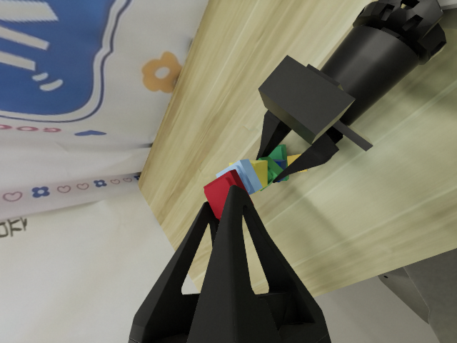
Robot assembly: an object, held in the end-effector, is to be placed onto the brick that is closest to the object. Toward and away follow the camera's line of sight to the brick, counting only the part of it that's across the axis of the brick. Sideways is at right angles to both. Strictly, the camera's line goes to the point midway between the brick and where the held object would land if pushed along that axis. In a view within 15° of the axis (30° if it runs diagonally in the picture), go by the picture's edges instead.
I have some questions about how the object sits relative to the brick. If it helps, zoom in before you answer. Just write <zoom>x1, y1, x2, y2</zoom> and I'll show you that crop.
<zoom>170, 150, 270, 250</zoom>
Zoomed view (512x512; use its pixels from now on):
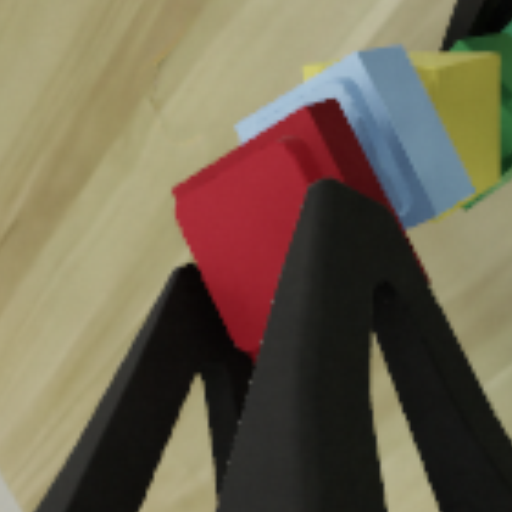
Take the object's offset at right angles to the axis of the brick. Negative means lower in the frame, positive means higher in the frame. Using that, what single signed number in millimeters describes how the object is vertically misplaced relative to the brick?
-8 mm
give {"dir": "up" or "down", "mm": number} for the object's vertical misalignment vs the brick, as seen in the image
{"dir": "down", "mm": 8}
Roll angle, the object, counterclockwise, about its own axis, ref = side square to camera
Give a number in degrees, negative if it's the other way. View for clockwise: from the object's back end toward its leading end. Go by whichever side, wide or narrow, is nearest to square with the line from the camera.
-0.1
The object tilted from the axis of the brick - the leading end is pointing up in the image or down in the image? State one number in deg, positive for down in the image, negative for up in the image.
-0.9
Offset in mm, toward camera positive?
3 mm
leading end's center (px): (310, 225)
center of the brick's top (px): (313, 173)
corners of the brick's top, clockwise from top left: (232, 135), (337, 72), (406, 215), (291, 266)
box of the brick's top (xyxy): [232, 72, 406, 266]
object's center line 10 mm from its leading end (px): (275, 242)
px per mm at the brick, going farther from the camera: 4.6
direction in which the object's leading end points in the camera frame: [0.54, -0.14, 0.83]
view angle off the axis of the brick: 35.1 degrees
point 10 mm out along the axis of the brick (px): (281, 185)
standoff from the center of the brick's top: 10 mm
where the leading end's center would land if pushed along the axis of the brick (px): (342, 209)
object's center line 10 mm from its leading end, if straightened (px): (275, 241)
